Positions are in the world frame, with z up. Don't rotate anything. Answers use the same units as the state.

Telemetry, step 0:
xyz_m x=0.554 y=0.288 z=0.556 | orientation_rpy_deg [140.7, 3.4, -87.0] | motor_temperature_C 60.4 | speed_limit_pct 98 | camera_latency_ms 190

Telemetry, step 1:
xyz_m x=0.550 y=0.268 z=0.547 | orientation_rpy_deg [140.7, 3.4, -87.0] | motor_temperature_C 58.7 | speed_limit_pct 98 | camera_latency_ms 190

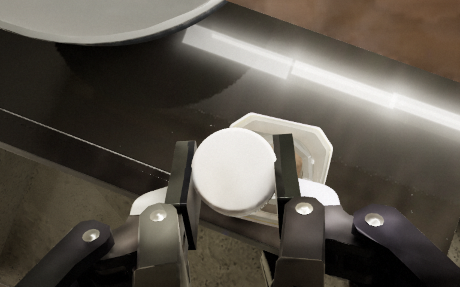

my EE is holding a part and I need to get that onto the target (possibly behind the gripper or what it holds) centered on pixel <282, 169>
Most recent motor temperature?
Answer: 58.7 C
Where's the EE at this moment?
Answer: x=0.550 y=0.268 z=0.547
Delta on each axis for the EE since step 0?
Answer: x=-0.004 y=-0.020 z=-0.009
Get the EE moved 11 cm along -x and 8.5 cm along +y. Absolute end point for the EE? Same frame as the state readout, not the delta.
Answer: x=0.440 y=0.353 z=0.547
